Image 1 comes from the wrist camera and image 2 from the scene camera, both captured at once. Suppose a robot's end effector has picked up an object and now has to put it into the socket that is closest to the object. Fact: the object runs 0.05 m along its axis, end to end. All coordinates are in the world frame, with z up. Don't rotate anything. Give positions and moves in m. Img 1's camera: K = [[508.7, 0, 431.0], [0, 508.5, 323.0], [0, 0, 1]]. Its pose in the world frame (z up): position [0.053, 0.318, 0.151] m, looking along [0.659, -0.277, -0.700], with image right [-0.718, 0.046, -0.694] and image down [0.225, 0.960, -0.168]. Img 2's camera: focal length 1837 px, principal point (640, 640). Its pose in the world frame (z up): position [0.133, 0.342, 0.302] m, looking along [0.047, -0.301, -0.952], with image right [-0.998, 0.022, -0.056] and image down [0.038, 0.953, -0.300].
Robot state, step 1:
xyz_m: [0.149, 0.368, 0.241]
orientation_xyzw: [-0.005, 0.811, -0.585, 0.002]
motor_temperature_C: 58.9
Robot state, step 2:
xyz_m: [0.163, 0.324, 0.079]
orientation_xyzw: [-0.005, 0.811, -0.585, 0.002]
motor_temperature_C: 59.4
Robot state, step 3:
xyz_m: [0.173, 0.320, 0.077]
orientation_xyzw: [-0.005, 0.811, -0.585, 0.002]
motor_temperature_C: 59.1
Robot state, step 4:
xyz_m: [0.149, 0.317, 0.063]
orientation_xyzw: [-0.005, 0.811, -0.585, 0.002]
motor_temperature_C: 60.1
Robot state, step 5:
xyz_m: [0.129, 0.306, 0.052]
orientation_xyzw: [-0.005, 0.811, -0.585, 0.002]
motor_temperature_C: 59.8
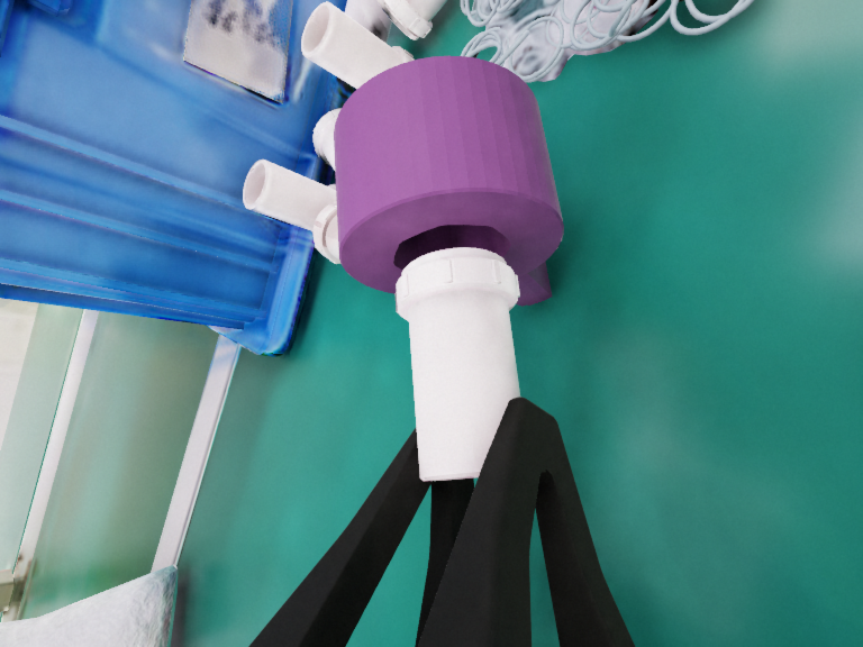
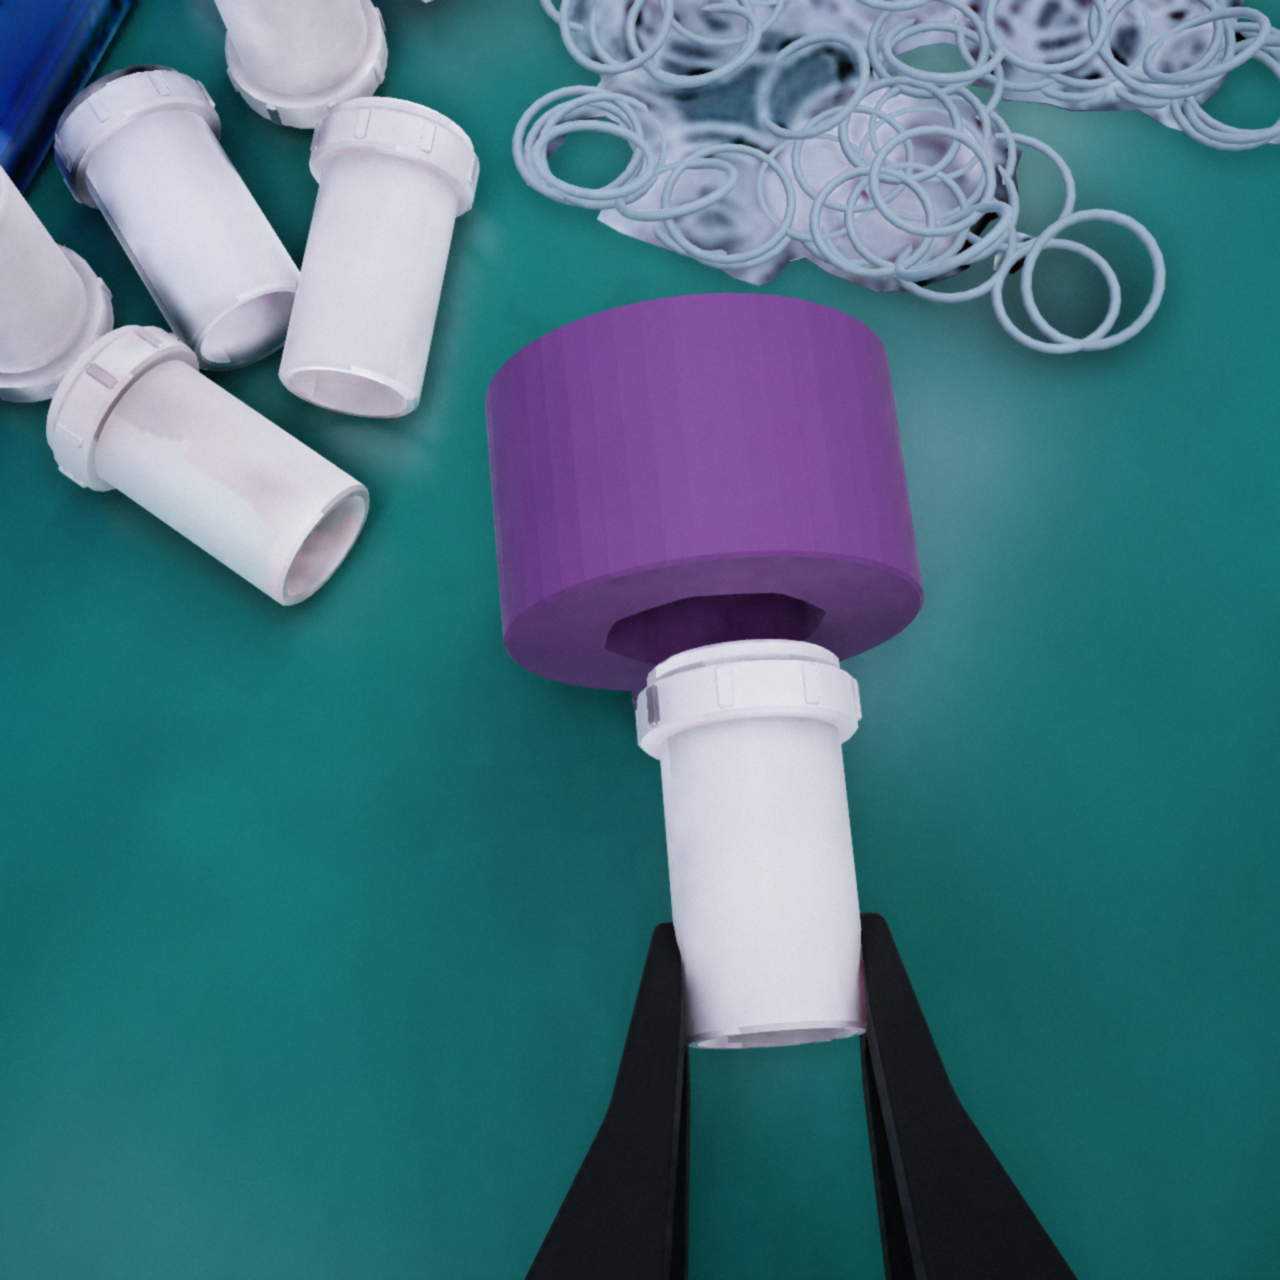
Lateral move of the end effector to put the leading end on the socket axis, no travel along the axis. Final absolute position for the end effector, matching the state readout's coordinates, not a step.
[0.132, 0.306, 0.048]
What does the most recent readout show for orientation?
[-0.005, 0.811, -0.585, 0.002]
